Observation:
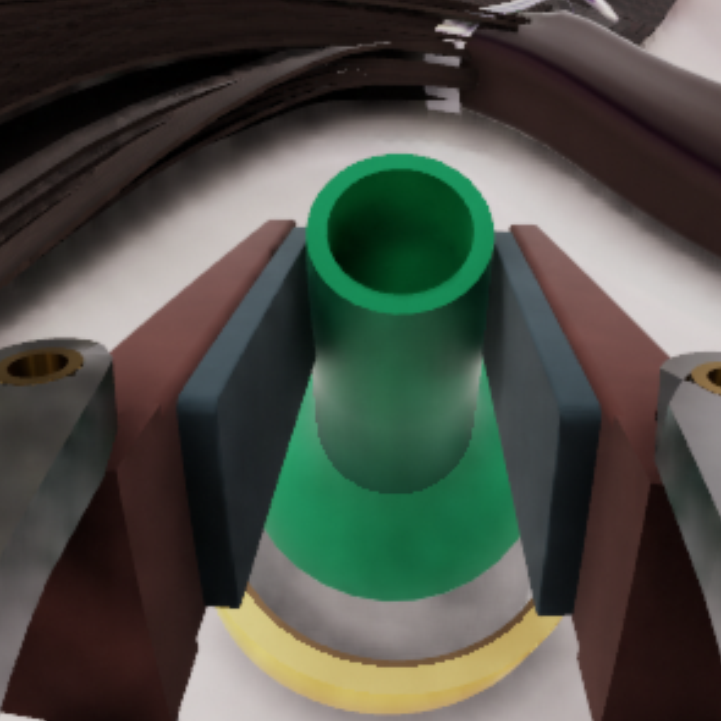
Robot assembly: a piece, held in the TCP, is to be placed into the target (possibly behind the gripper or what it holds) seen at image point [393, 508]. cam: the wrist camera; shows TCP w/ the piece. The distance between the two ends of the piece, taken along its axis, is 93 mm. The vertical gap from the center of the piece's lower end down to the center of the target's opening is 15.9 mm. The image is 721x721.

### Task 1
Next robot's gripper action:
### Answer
Tilt the piece's tail end 17° away from the camera, pivoting on its bottom. Move the piece 6 mm toward the camera. Then push it straight in.
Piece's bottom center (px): (394, 450)
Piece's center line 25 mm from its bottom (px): (395, 417)
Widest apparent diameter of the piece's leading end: 298 px
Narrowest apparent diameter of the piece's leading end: 286 px
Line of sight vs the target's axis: 28°
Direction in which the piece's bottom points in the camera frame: [-0.07, 0.41, 0.91]
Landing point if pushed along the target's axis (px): (392, 485)
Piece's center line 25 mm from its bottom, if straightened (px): (398, 384)
